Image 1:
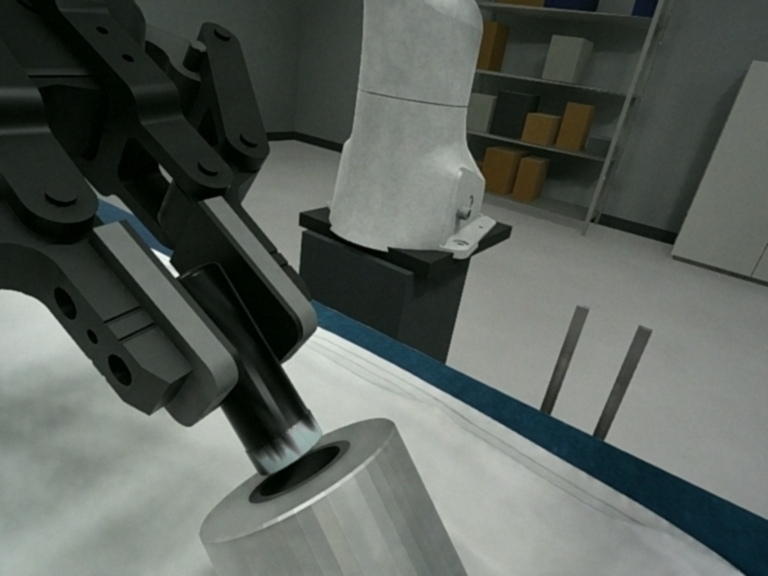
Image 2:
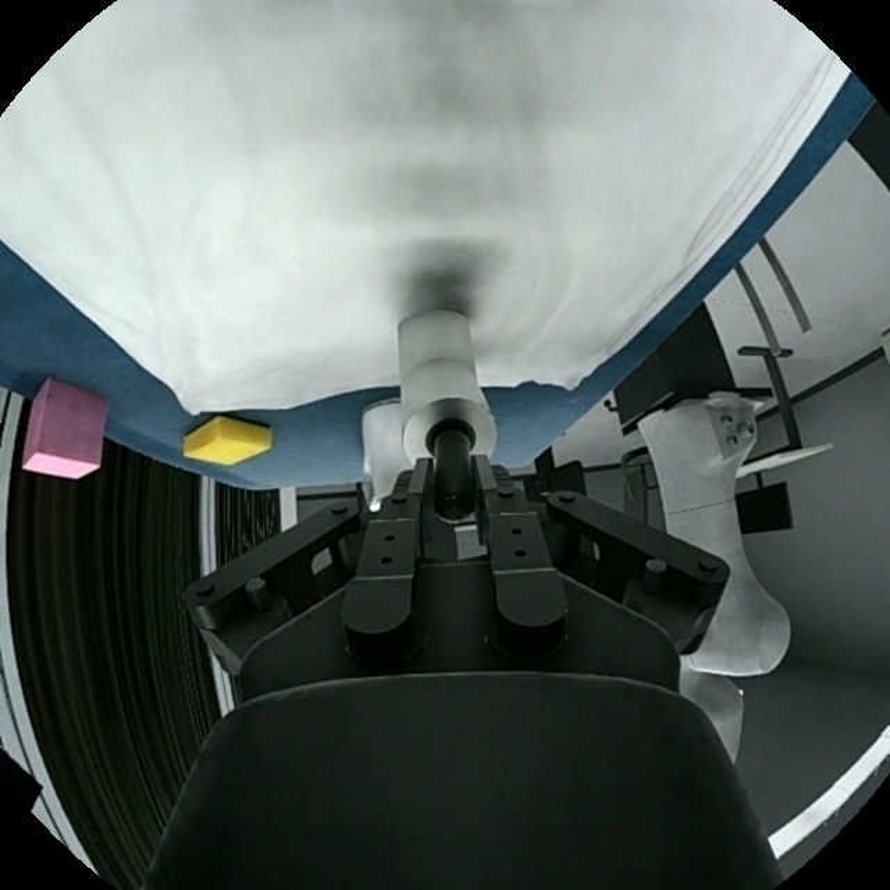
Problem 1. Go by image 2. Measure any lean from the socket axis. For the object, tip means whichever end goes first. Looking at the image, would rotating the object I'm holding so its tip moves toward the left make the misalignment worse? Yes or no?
No
